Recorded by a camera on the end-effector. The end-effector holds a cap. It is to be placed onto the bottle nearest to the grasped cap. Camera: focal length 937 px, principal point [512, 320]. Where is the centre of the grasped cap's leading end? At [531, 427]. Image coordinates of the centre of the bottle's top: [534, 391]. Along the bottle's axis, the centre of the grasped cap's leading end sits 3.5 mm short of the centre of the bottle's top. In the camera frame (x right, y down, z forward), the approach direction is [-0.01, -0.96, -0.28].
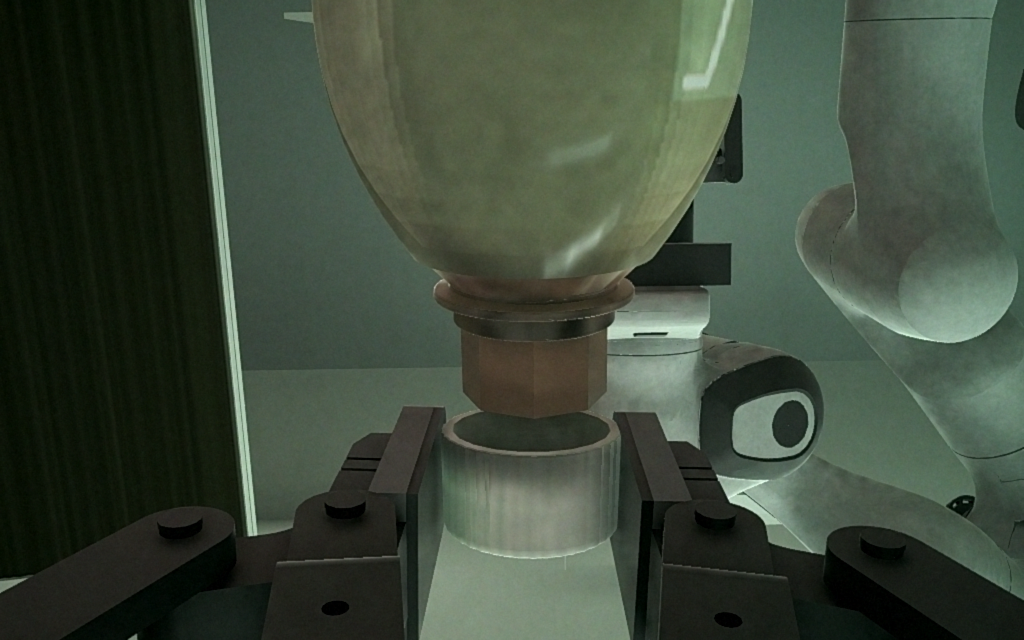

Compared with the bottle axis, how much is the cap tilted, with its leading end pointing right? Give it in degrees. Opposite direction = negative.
1
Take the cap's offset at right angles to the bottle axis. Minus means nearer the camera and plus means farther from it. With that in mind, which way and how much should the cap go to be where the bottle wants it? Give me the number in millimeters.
+6.7 mm
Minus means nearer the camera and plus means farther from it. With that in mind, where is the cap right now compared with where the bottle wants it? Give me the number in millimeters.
-6.7 mm
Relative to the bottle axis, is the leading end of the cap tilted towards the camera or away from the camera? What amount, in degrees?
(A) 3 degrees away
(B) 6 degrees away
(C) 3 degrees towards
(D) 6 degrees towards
B
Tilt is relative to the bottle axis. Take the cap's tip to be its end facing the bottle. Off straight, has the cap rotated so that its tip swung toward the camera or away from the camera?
Away from the camera
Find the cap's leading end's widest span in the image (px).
181 px
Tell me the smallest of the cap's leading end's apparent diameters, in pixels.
52 px
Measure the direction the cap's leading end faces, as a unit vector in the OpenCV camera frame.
[0.00, -0.99, -0.17]
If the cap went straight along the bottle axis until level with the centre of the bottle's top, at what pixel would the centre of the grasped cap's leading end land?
[531, 406]
